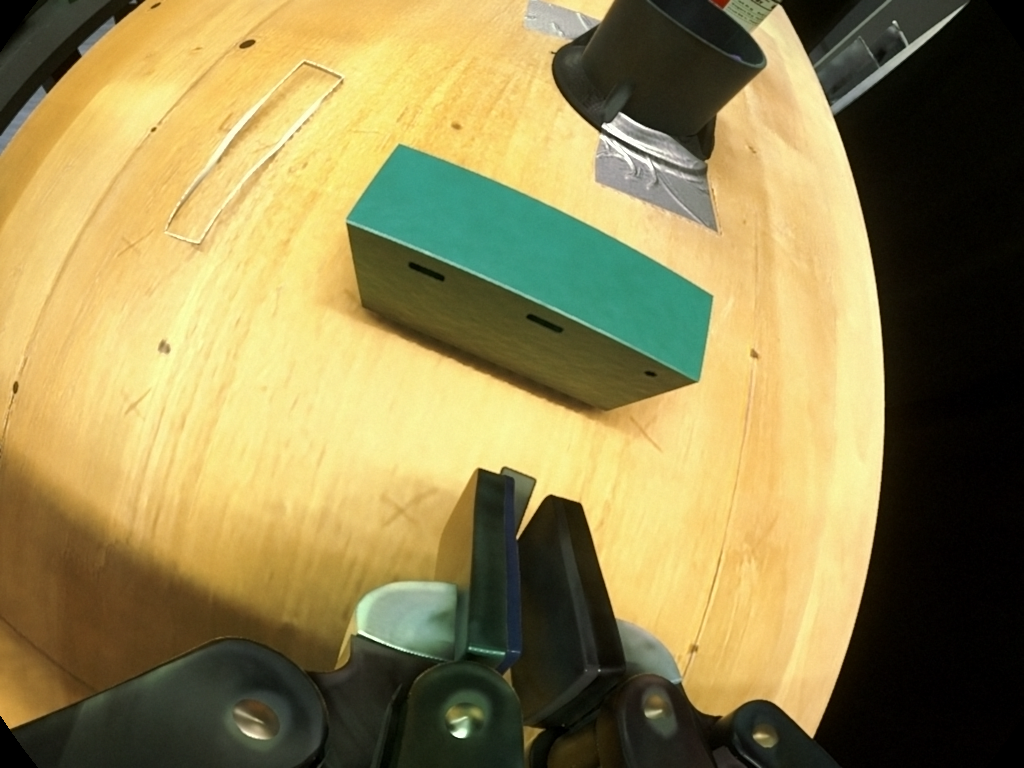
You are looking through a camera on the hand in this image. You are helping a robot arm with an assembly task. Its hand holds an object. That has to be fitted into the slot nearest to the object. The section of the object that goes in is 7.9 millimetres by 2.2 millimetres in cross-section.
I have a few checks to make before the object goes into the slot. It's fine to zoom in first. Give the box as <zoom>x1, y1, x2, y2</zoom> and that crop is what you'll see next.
<zoom>450, 290, 730, 570</zoom>
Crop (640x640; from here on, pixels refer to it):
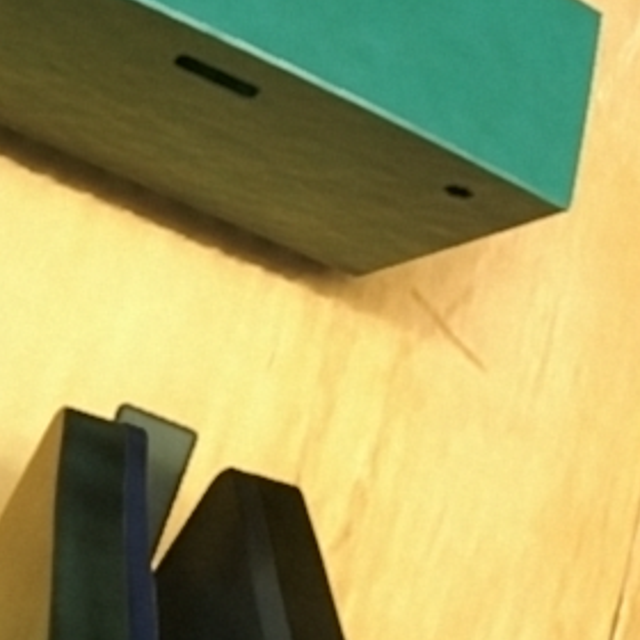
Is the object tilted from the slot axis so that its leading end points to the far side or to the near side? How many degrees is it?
1 degree to the far side
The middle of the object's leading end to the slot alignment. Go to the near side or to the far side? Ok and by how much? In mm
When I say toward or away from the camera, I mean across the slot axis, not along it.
2 mm to the far side
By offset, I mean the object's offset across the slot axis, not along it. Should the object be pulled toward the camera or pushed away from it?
pushed
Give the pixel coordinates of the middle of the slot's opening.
(216, 76)
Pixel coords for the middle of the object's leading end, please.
(160, 415)
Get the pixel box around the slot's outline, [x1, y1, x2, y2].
[170, 51, 263, 100]
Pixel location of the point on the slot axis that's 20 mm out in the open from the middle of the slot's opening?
(153, 254)
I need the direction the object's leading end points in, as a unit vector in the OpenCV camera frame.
[0.34, -0.89, 0.29]
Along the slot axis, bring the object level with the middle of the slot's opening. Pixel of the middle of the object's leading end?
(273, 86)
